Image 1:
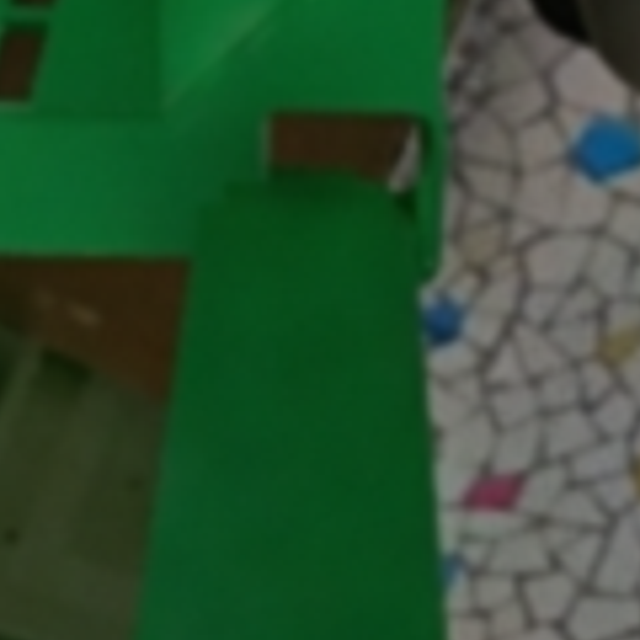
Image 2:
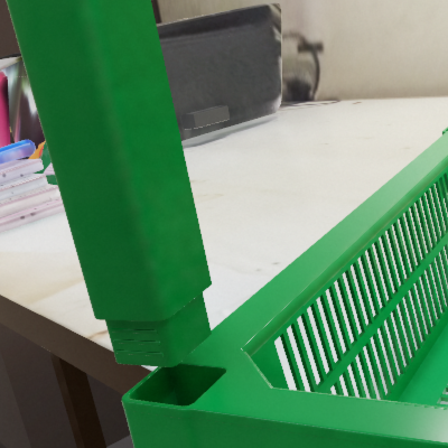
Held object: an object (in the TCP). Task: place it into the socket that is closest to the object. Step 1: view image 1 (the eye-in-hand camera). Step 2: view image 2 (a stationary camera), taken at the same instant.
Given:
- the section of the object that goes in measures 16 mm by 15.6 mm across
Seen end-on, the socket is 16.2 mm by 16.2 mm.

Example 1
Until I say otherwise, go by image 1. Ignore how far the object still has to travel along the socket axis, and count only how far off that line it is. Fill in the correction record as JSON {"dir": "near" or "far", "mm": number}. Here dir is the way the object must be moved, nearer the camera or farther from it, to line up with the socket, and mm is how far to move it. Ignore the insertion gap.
{"dir": "near", "mm": 4.5}
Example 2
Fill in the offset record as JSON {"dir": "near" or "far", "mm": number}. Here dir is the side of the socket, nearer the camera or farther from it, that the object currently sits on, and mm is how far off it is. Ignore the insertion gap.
{"dir": "far", "mm": 4.5}
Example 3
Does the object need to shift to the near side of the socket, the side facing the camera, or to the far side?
near
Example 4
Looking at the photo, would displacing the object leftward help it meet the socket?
No
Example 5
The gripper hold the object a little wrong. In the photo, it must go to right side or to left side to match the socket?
Right side
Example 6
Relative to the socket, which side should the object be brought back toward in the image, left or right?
Right
